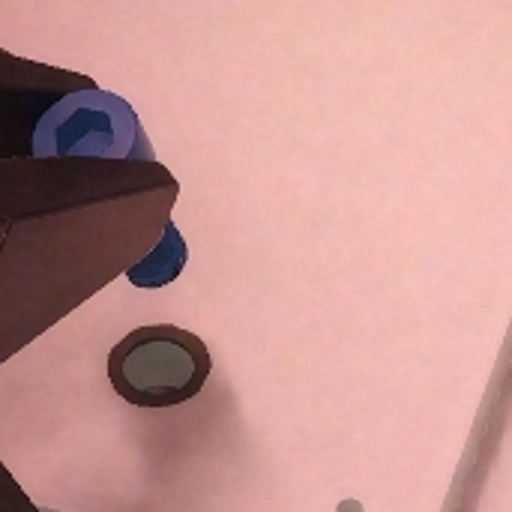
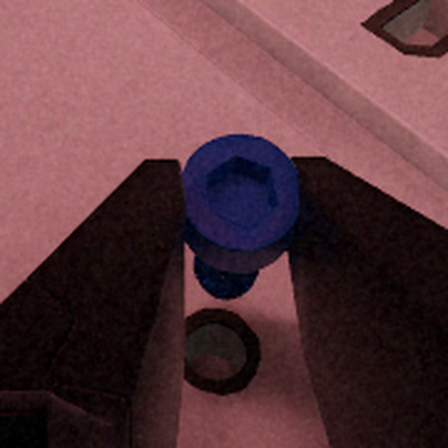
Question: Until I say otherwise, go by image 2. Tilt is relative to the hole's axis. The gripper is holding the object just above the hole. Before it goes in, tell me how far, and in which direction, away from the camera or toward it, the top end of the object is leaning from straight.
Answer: 17 degrees, toward the camera
